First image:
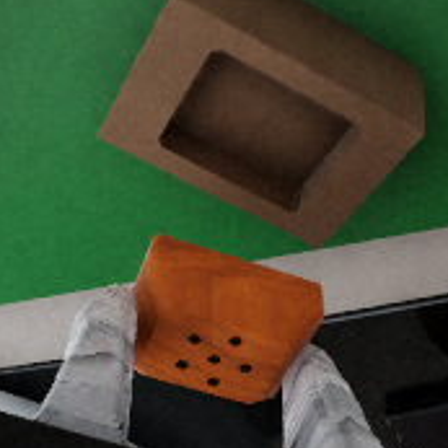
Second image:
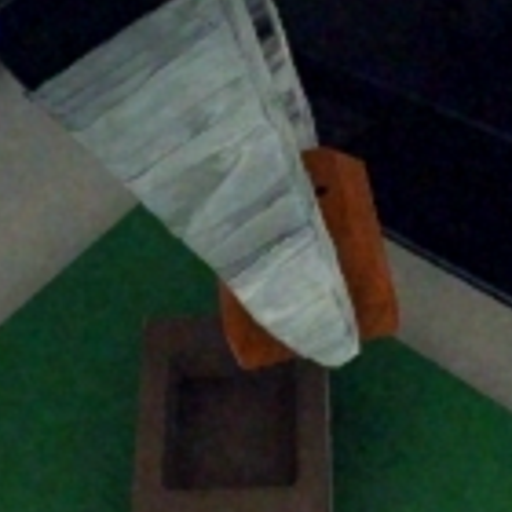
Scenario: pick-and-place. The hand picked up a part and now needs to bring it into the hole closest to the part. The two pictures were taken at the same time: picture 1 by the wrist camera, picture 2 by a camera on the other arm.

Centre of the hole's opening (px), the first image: (257, 136)
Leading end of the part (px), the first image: (217, 305)
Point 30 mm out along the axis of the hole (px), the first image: (238, 211)
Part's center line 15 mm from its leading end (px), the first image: (214, 347)
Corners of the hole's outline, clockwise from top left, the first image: (214, 46), (366, 130), (294, 215), (155, 143)
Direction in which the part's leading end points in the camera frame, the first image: [0.00, -0.63, 0.78]
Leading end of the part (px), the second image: (309, 285)
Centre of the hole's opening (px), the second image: (231, 417)
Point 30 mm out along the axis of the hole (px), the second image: (206, 341)
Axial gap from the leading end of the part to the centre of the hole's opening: 37 mm
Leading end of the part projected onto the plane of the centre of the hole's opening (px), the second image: (320, 389)
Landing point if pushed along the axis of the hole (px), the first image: (241, 208)
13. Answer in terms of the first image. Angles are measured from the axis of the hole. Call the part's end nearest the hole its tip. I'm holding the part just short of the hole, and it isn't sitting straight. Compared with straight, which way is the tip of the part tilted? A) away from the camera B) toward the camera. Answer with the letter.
A
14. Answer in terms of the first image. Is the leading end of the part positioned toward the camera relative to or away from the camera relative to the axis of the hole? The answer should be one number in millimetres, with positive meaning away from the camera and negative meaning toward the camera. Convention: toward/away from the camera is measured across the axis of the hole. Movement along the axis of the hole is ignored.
26
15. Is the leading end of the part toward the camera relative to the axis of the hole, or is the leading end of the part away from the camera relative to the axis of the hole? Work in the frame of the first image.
Away
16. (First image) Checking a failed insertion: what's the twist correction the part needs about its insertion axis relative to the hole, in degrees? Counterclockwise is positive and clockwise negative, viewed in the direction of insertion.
-7°
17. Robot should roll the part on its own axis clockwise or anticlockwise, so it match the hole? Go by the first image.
clockwise
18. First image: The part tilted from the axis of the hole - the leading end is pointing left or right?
Left
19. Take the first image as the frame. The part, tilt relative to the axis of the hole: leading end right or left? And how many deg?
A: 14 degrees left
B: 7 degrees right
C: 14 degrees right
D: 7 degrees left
D
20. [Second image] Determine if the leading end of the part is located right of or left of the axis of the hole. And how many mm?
Right, 26 mm
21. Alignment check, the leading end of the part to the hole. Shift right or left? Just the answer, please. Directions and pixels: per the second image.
Left
